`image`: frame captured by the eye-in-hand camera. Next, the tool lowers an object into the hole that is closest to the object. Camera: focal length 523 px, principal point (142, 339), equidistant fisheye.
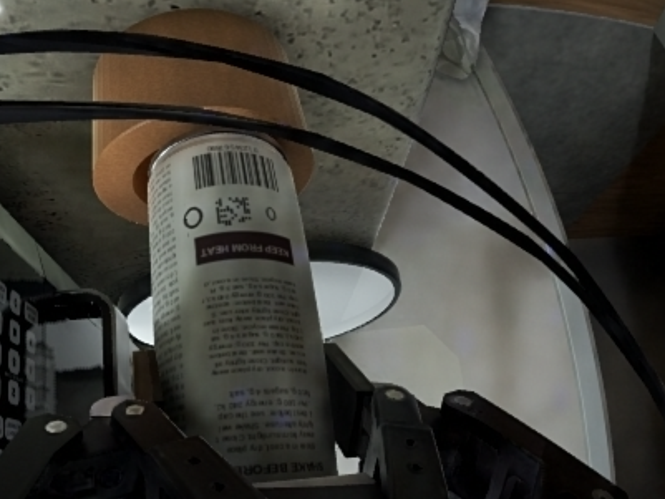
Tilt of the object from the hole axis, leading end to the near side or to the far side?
Far side

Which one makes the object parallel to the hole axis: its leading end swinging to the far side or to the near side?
Near side

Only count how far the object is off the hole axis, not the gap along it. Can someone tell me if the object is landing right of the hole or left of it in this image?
It's landing right of it.

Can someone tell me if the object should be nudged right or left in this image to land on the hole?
It should be nudged left.

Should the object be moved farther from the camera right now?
Yes

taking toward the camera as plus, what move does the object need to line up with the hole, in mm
-9.3 mm
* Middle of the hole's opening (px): (204, 180)
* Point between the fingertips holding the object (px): (233, 370)
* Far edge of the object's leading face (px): (222, 208)
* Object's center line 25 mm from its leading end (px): (225, 226)
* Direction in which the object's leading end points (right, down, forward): [-0.03, -0.94, 0.33]
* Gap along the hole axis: 2.4 mm
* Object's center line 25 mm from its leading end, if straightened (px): (225, 229)
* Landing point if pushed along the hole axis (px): (217, 165)
